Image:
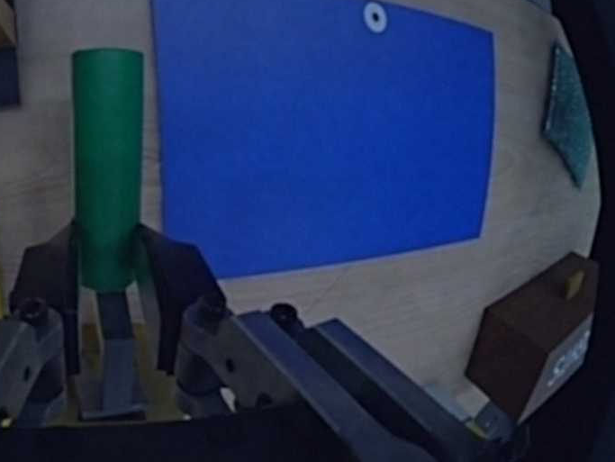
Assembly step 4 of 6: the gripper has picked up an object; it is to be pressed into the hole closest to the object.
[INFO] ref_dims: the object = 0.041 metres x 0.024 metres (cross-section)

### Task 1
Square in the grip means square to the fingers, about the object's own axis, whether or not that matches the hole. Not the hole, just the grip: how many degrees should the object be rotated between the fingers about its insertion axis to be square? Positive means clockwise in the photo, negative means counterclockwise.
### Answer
10°

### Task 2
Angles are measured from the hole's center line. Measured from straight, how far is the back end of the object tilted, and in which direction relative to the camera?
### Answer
2°, toward the camera

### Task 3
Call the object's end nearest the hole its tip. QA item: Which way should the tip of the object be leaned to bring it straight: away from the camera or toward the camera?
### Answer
The tip should be leaned 2° toward the camera.

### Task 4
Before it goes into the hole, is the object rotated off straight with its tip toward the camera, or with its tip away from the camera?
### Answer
It's rotated with its tip away from the camera.

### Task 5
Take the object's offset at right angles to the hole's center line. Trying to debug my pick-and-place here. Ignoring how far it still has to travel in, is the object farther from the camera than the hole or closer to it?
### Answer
Closer

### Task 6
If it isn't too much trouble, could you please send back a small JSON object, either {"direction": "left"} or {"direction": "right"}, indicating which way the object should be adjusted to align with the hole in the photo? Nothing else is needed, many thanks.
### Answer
{"direction": "right"}

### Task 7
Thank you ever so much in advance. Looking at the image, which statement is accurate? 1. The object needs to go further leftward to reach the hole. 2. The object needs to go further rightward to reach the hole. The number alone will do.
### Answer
2

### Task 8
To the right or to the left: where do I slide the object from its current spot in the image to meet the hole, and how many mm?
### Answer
To the right, 2 mm

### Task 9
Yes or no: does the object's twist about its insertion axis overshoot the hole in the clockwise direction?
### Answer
No
